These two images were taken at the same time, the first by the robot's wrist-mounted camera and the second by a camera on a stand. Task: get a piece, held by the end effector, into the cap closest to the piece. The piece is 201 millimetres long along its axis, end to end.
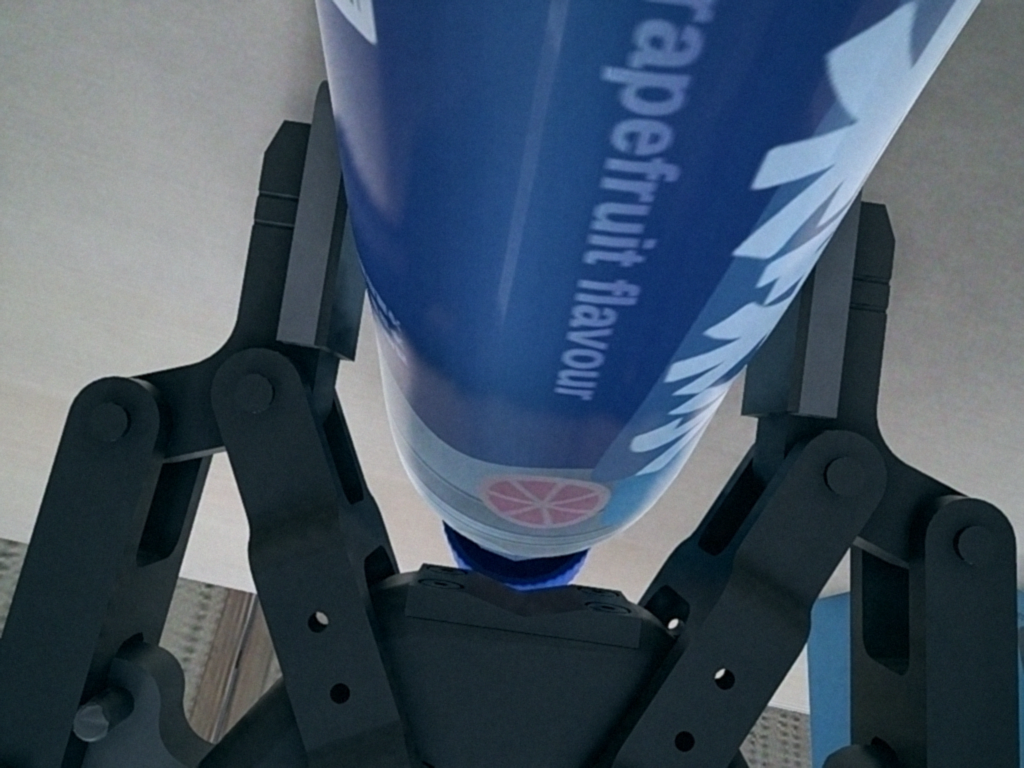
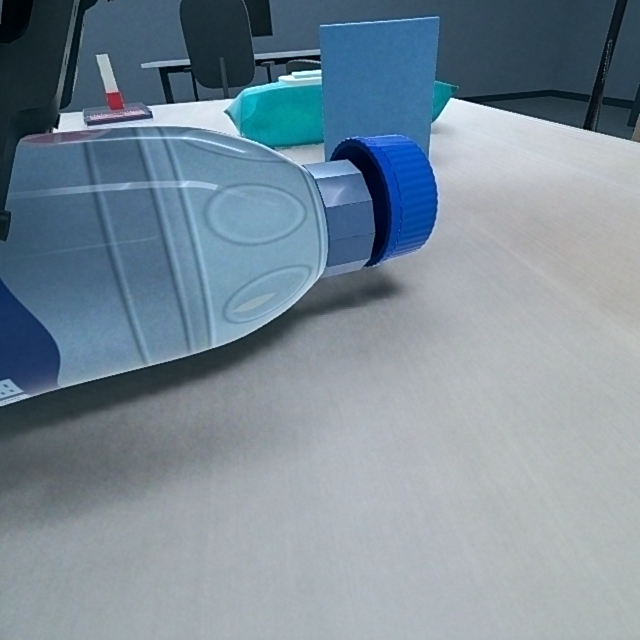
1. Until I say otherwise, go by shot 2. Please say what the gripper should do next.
Swing the piece's tail end 2° toward the bottom of the picture and 3° toward the viewer, pivoting on its leading end. Move the piece 3 mm toward the top of the picture and 1 mm toward the viewer. Then slide it straight in.

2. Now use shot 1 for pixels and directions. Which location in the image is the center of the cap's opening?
(520, 509)

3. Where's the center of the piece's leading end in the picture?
(522, 494)

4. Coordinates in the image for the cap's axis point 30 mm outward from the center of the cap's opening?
(523, 460)

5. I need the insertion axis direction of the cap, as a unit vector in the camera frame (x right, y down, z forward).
[-0.01, 0.50, 0.86]

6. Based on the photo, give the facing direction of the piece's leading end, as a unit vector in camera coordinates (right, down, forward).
[-0.06, 0.48, 0.88]

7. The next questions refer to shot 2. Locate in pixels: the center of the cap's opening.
(355, 205)

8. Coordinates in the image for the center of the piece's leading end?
(347, 216)

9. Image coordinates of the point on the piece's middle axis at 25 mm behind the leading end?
(275, 228)

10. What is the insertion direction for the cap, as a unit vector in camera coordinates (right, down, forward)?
[0.89, -0.28, 0.37]

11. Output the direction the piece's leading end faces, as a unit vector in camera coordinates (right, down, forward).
[0.91, -0.23, 0.34]

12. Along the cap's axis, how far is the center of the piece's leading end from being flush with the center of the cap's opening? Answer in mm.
3 mm

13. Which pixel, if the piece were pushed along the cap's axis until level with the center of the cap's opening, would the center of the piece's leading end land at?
(355, 214)

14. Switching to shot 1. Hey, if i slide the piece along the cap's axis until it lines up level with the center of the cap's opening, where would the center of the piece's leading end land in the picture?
(521, 498)

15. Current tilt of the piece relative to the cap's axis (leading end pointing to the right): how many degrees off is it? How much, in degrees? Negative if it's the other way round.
-3

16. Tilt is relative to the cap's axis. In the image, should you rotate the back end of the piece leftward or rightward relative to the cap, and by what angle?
Leftward, 3°
